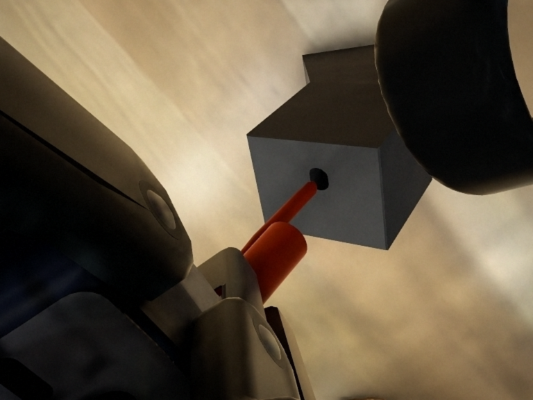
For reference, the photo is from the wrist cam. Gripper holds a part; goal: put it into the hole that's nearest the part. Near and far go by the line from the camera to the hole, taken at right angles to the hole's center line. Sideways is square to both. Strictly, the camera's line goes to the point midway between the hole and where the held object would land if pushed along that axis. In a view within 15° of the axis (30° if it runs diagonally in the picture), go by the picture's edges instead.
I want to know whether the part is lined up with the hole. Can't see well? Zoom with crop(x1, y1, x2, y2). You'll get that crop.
crop(230, 140, 350, 260)
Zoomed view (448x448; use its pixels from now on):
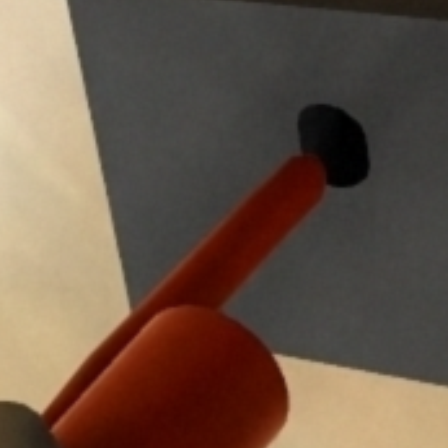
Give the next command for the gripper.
It's lined up and straight, so slide it straight in.
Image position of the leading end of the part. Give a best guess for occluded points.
(313, 170)
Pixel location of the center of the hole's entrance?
(333, 146)
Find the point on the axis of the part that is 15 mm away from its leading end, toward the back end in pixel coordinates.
(201, 290)
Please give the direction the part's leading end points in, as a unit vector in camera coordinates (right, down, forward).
[0.50, -0.49, 0.71]
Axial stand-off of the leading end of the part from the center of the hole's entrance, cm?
0.3 cm
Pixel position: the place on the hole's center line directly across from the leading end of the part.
(313, 168)
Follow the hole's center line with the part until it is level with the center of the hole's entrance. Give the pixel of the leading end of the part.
(333, 148)
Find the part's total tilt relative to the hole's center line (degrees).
1.3
